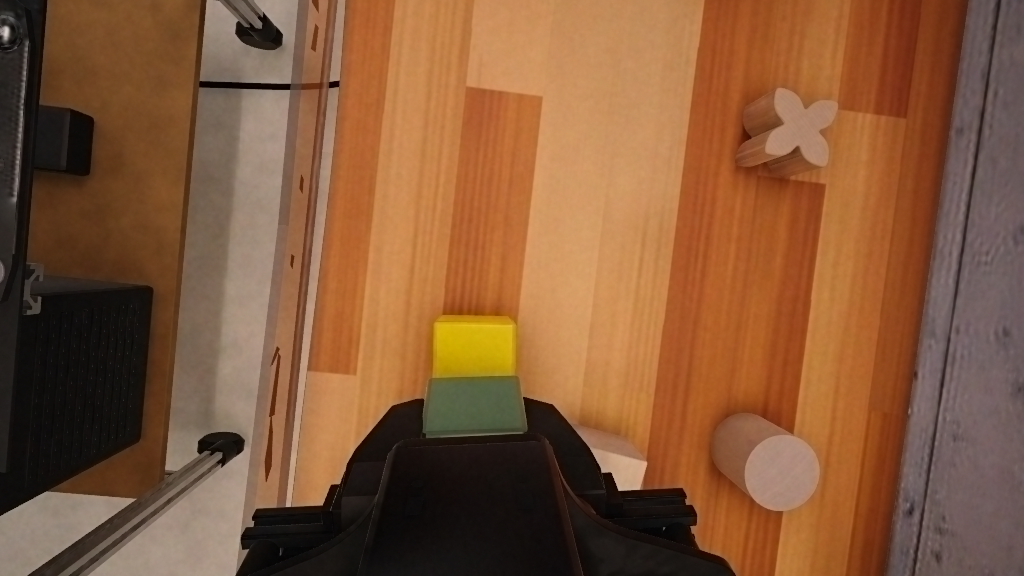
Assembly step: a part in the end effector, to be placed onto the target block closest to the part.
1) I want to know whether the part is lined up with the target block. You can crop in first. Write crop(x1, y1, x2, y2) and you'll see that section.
crop(320, 240, 610, 530)
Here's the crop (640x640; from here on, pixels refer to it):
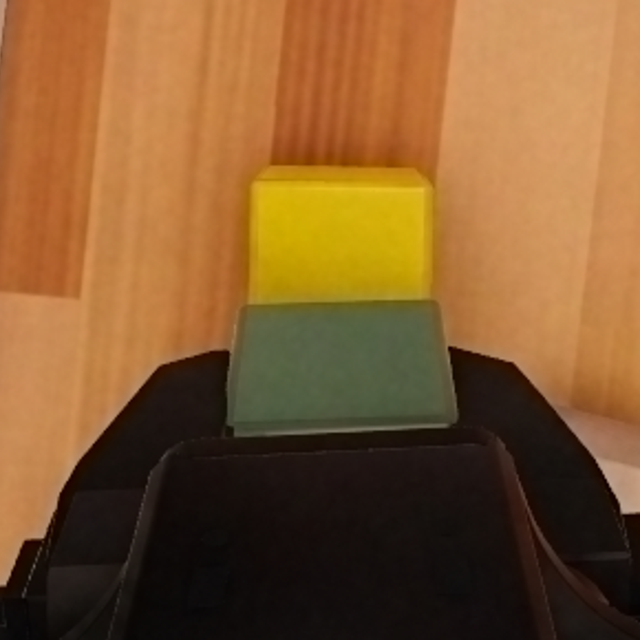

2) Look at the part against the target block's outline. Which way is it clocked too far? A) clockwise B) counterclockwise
B

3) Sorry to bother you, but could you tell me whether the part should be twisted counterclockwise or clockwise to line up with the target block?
Clockwise

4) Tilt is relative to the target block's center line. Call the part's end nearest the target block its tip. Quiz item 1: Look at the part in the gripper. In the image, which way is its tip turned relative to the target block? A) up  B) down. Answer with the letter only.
A

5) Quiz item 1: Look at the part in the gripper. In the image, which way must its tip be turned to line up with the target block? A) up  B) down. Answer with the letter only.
B

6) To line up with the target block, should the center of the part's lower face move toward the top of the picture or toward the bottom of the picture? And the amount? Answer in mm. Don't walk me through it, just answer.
up, 12.7 mm

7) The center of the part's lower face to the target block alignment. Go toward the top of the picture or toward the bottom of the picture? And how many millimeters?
up, 12.7 mm

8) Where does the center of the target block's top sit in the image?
(340, 271)

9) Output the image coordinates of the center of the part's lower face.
(341, 382)

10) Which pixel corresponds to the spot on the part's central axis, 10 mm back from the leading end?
(341, 426)

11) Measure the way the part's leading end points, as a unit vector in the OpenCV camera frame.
[-0.07, -0.38, 0.92]

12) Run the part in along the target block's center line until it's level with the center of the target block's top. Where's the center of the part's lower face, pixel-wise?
(341, 351)

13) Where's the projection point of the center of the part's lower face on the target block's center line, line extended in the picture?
(339, 293)
